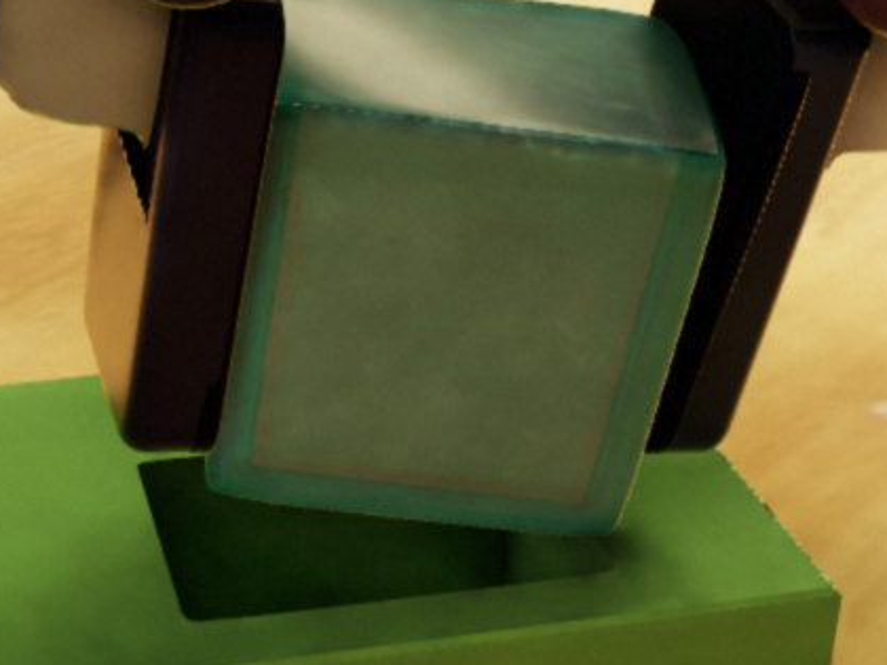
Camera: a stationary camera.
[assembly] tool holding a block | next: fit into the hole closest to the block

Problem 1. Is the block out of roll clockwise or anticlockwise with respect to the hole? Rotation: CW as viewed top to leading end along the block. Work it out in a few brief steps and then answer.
Across its leading end, its midline runs from (202, 412) to (591, 451)
Matched to the hole, that would run from (205, 433) to (583, 430)
So it's rolled about 10° clockwise
=> clockwise
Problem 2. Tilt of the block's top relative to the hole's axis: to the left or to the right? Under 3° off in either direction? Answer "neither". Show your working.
Leading end at (398, 432)
30 mm back along its center line: (470, 105)
If it were straight, that would be at (406, 82)
The difference has a component of 63.3 px to the right
At about 13.44 px/mm, that's 63.3 / 13.44 = 4.7 mm
Its top leans asin(4.7 / 30) = 9° that way, so its leading end points to the left
=> right
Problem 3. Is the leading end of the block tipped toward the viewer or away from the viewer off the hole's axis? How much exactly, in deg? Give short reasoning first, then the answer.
If it were straight, the block would be seen about 62° from end-on
It's seen about 56° from end-on
Its top leans 62 - 56 = 6° toward the viewer, so its leading end points away from the viewer
=> 6° away
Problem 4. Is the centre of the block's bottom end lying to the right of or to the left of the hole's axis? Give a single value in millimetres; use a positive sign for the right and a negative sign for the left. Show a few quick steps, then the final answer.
Leading end at (398, 432), hole at (363, 514)
Gap along the axis ≈ 6.8 mm
Pushed straight in, it lands at (396, 501)
Its miss has a component of 32.8 px to the right
Scale that way ≈ 11.86 px/mm
Offset = 32.8 / 11.86 = 2.8 mm
=> 2.8
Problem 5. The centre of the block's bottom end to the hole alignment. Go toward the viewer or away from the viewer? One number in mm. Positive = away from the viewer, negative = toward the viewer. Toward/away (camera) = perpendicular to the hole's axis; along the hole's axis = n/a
-2.1
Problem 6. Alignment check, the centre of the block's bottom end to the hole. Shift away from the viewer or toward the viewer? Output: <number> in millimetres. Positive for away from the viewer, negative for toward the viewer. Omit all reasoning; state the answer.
-2.1
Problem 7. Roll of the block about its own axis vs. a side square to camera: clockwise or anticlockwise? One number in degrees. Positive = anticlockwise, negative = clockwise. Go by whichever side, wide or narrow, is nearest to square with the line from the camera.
11
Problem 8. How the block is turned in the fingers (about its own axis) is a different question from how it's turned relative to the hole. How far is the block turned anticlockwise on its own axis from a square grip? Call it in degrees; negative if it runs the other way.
-11
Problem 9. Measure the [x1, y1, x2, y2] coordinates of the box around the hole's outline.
[133, 418, 618, 626]
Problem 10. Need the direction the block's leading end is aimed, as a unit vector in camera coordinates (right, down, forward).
[-0.12, 0.78, 0.62]
